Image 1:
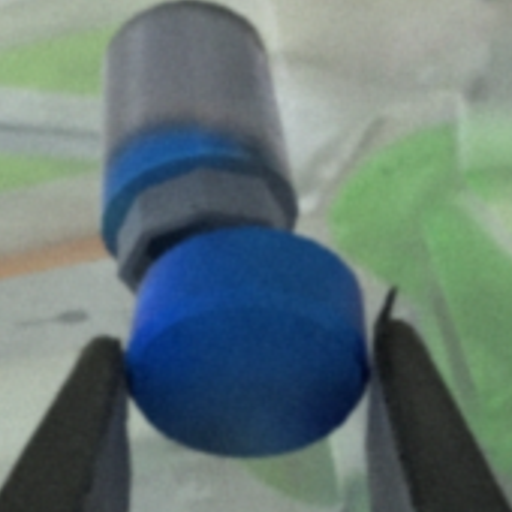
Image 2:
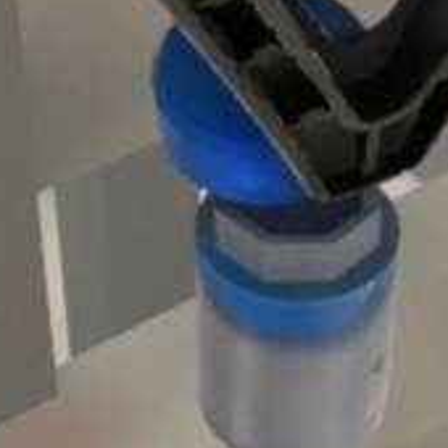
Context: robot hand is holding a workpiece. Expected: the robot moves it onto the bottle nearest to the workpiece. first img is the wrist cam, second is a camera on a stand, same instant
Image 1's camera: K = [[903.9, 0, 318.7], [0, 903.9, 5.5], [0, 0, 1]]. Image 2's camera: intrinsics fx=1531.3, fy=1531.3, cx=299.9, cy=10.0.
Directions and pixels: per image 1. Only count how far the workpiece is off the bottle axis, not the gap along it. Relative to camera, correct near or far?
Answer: Far
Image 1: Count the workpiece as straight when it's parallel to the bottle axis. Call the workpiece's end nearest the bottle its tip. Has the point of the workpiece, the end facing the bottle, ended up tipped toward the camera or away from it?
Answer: Away from it
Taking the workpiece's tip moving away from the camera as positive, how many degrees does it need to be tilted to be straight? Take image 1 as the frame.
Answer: -8°
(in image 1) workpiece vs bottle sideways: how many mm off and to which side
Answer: 4.5 mm, right
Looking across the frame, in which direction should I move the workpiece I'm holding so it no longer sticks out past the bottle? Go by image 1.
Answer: To the left.
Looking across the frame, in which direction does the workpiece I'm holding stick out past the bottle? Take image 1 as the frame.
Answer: To the right.
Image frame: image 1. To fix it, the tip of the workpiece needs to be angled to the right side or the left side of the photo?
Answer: It needs to be angled to the left side.
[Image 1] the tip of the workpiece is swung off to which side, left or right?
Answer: right
